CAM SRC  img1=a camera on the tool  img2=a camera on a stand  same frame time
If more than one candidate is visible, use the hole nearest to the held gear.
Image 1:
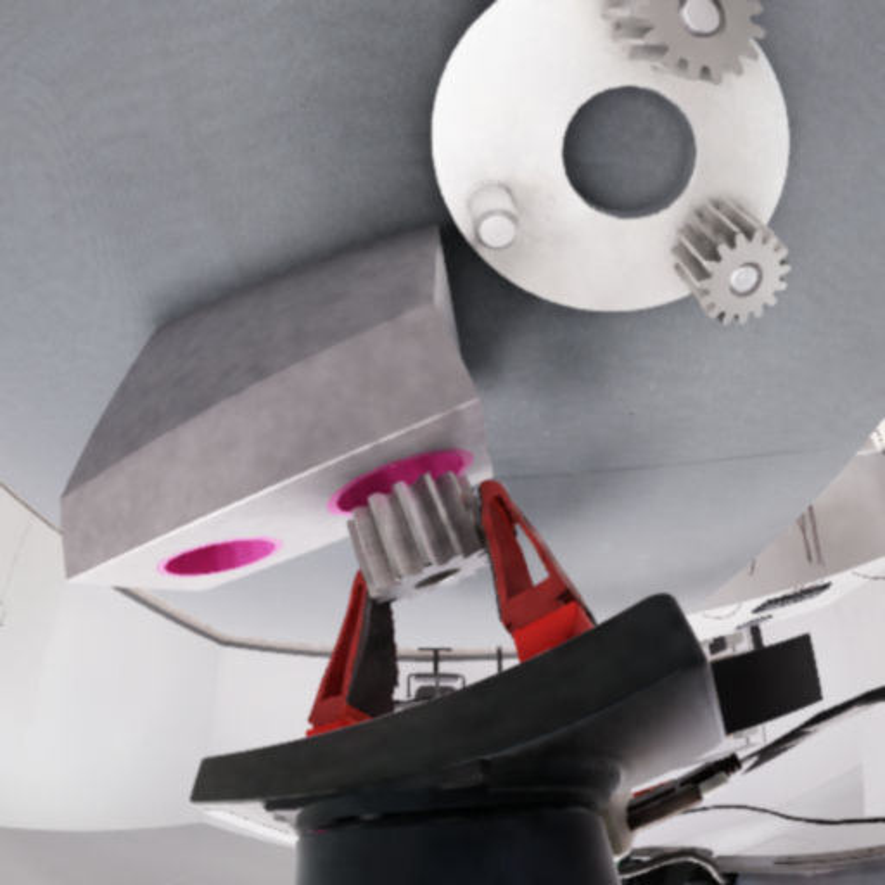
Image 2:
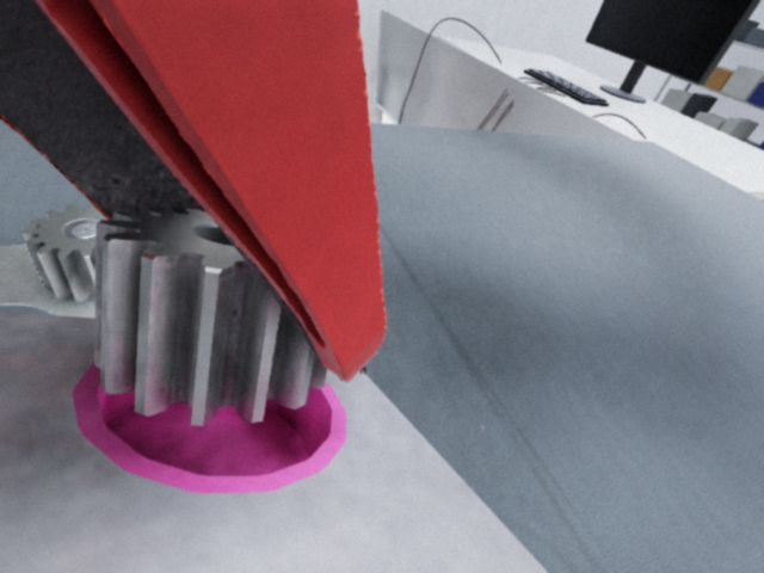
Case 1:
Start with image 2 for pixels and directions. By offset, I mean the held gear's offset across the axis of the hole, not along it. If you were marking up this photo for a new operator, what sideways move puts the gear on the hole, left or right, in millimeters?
Right, 3 mm

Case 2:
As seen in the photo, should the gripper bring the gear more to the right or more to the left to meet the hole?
It should bring it more to the right.

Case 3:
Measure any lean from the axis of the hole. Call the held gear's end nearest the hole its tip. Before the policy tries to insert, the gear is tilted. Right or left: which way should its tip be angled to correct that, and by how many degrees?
Left, 8 degrees

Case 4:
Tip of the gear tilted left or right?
Right

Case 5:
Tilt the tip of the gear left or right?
Left
